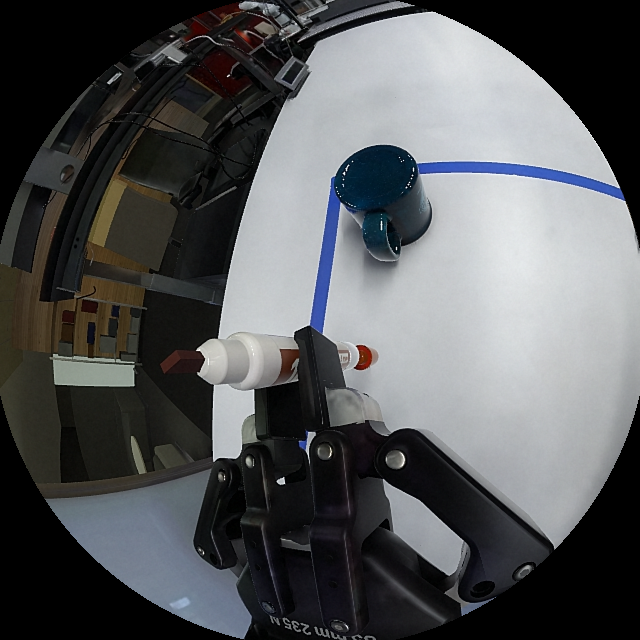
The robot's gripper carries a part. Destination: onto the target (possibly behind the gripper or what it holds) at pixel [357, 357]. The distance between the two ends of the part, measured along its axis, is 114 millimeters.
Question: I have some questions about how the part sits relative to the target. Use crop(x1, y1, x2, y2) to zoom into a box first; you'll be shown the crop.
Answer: crop(290, 310, 390, 410)
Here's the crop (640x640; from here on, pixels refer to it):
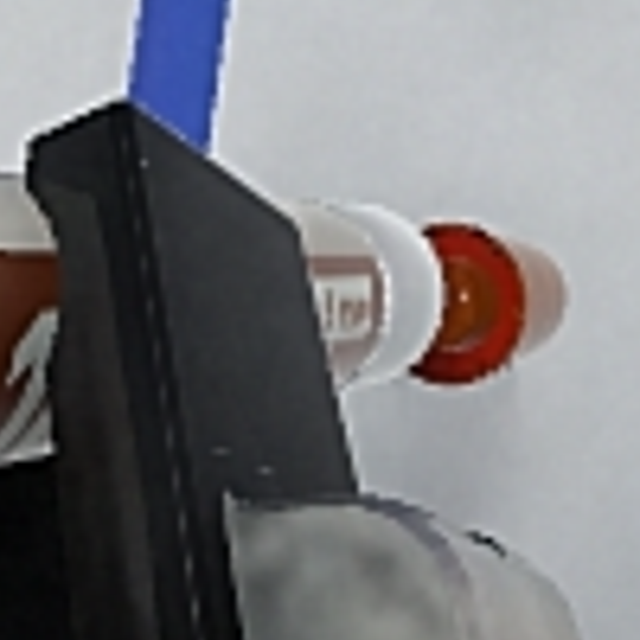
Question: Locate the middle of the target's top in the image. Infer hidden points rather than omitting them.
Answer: [430, 306]
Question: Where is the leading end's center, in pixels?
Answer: [357, 294]
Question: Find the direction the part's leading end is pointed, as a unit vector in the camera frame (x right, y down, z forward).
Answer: [0.44, 0.12, 0.89]
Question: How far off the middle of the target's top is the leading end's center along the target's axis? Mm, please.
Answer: 18.5 mm
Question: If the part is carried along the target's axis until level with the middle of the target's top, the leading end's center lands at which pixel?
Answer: [429, 290]
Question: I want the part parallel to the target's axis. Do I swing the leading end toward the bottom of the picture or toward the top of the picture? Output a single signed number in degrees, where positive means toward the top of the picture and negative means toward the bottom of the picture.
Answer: 0
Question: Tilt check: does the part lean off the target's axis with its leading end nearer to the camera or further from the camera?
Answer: Further
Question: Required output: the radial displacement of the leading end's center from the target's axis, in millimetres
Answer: 1.8
